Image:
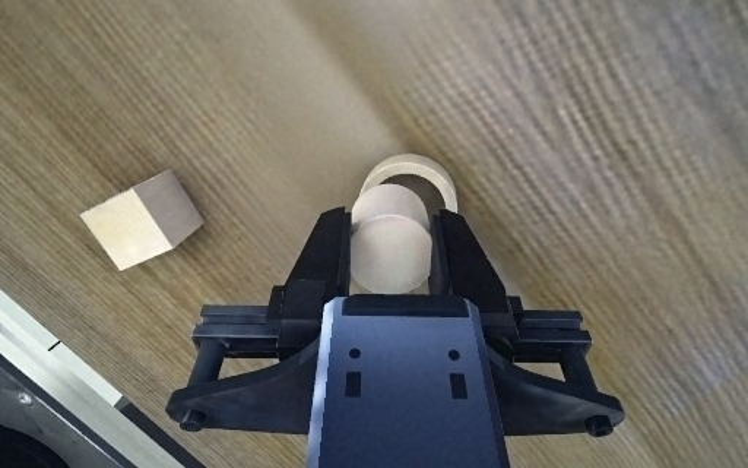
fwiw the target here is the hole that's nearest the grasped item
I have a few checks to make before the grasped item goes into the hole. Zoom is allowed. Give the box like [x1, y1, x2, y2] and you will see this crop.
[320, 110, 500, 290]
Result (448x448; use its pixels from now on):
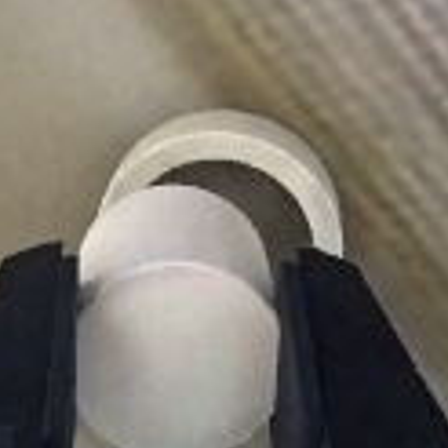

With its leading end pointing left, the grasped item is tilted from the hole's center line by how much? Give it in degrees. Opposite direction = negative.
7

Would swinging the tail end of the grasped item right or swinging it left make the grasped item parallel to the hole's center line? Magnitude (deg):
Left, 7 deg

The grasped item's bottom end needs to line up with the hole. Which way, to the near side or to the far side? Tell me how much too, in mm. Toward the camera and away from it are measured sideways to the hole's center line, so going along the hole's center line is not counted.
Far side, 1.6 mm

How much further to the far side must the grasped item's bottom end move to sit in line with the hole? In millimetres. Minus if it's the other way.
1.6

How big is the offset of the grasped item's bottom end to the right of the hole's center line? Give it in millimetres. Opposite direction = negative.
-6.2

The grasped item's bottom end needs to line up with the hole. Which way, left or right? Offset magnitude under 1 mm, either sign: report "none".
Right
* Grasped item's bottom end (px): (171, 275)
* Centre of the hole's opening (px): (215, 254)
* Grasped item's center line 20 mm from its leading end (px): (174, 331)
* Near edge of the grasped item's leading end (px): (190, 185)
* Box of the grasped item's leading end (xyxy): [77, 184, 267, 360]
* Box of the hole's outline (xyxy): [119, 159, 314, 342]
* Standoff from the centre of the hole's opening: 16.5 mm
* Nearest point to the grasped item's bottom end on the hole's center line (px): (209, 293)
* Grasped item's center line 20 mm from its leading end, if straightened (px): (157, 330)
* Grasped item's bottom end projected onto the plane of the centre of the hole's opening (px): (181, 238)
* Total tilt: 7 deg
